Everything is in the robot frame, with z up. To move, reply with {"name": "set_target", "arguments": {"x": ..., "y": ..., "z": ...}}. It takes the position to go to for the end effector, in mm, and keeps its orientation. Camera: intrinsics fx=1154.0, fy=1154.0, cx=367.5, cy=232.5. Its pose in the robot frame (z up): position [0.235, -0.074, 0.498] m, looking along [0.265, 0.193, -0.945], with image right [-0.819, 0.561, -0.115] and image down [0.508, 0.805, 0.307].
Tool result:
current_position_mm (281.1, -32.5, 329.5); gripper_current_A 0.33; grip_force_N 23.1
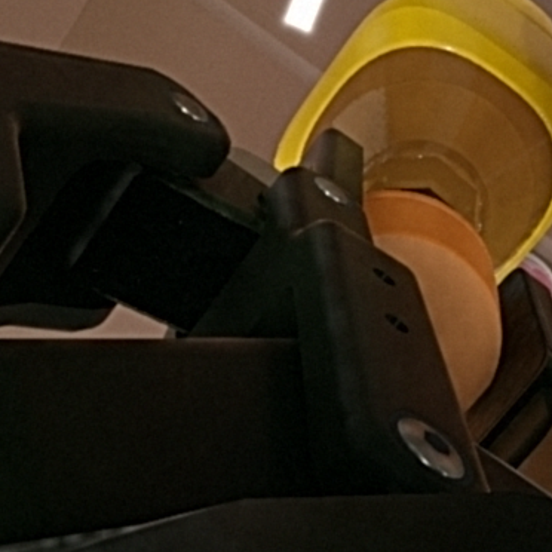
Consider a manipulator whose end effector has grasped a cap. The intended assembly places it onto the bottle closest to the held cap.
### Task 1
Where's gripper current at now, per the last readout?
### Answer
0.33 A

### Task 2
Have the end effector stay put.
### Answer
{"name": "set_target", "arguments": {"x": 281.1, "y": -32.5, "z": 329.5}}
